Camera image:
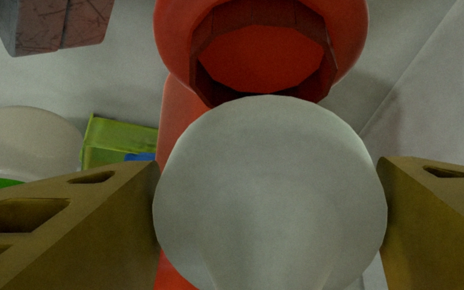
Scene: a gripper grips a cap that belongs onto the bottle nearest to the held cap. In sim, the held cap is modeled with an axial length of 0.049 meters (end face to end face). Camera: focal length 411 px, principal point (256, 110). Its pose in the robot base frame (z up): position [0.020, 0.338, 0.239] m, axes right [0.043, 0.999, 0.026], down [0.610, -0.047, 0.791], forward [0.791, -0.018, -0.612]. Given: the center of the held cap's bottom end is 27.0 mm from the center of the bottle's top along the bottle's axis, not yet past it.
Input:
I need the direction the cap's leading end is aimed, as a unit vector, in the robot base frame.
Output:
[0.46, 0.04, -0.89]

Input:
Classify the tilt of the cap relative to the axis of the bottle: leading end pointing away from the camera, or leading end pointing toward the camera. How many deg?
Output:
away, 27°

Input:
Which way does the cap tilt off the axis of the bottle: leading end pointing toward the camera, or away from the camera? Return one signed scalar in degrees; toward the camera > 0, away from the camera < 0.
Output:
-27

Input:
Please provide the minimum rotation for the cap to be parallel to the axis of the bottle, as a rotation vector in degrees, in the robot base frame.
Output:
[-2, 27, 0]

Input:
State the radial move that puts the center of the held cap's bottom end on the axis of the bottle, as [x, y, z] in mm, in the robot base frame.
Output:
[-1.9, -0.3, 0.0]

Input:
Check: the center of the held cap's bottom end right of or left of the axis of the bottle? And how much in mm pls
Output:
right, 0.3 mm

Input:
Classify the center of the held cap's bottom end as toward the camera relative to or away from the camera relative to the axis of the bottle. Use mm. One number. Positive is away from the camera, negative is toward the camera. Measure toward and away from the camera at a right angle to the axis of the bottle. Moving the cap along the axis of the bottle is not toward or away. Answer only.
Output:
1.9

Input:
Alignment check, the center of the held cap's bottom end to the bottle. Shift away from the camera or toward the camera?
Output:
toward

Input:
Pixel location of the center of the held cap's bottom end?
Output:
(269, 186)

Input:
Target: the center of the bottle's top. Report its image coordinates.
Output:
(262, 78)

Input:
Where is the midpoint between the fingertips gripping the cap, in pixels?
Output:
(268, 185)

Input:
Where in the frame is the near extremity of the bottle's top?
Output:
(259, 20)

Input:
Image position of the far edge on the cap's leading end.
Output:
(270, 263)

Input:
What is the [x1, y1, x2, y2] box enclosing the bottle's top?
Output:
[188, 20, 336, 121]

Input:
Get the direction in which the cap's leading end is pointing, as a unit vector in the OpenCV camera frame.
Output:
[0.04, -0.42, 0.91]

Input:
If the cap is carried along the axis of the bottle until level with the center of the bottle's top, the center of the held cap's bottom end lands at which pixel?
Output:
(264, 83)
